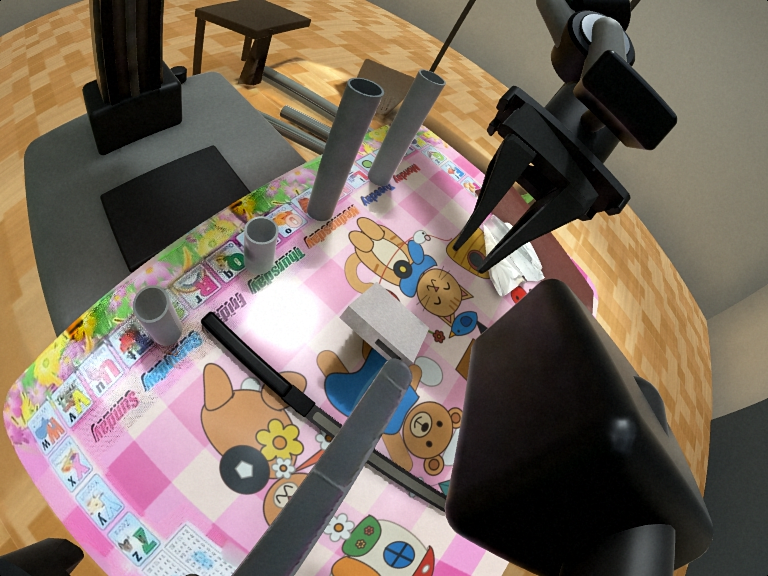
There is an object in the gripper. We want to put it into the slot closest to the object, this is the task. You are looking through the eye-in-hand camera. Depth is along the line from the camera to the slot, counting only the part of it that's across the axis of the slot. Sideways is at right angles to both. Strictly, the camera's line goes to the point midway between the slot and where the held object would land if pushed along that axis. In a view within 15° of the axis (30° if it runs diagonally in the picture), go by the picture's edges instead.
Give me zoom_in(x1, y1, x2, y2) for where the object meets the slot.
zoom_in(340, 330, 480, 470)
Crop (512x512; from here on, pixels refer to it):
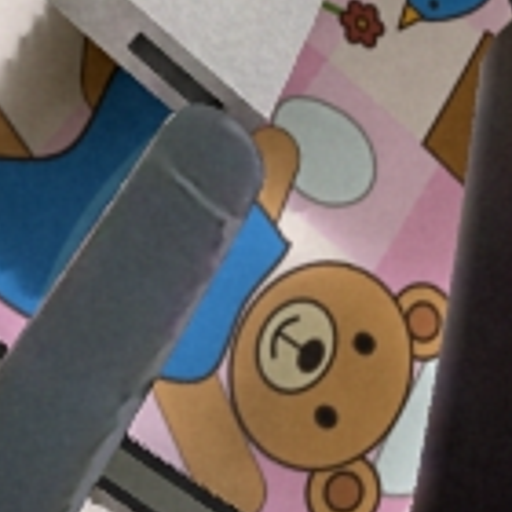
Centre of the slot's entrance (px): (177, 78)
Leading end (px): (232, 126)
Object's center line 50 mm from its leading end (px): (92, 354)
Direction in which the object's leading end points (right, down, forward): [0.42, -0.47, 0.78]
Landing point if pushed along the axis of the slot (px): (237, 117)
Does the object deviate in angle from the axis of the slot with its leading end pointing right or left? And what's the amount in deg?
Right, 2°
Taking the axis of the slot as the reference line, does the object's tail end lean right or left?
Left
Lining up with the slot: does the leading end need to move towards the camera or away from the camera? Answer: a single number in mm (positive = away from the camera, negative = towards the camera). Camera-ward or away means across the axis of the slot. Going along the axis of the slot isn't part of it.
-1
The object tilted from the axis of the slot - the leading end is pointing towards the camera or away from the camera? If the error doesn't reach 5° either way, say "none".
Towards
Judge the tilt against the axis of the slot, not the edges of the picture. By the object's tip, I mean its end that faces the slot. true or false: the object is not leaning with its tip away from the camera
true
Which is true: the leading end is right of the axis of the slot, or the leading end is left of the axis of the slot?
Right
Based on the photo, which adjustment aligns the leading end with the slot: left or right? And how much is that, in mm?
Left, 12 mm
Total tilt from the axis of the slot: 14°
